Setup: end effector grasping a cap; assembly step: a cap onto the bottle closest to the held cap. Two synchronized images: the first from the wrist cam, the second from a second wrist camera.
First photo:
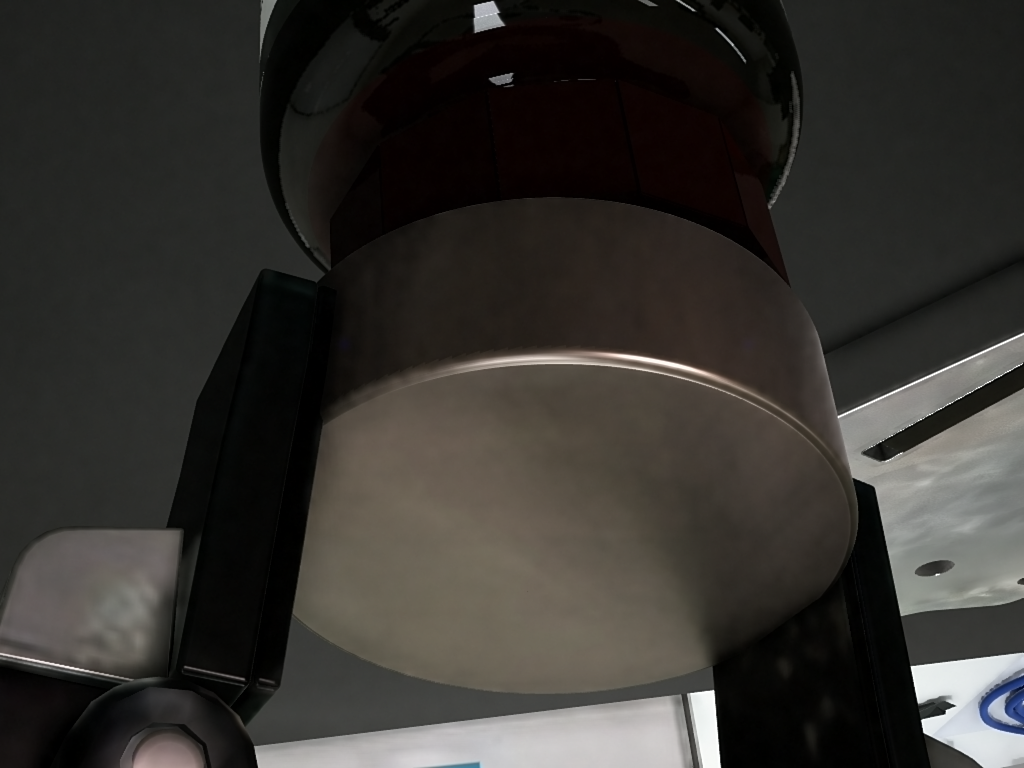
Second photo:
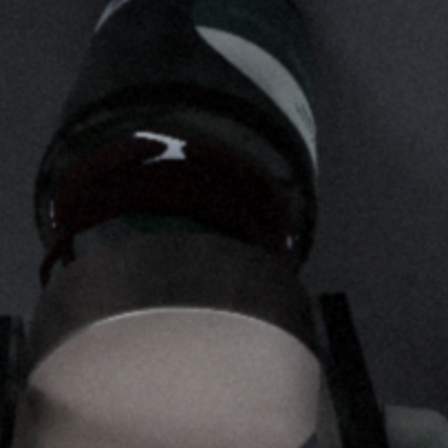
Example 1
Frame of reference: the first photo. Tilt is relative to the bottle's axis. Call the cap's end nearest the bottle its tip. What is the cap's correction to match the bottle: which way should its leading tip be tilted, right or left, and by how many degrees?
Left, 4.8 degrees
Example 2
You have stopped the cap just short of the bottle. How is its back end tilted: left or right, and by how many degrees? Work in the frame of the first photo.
Left, 4.8°
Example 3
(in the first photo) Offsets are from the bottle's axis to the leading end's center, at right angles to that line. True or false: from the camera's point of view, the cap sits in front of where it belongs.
True
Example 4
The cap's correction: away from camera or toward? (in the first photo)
Away from the camera.
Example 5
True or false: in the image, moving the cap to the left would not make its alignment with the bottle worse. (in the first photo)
False
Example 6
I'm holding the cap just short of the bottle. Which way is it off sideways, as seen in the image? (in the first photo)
Left.
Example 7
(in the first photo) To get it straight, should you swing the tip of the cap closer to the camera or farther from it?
closer
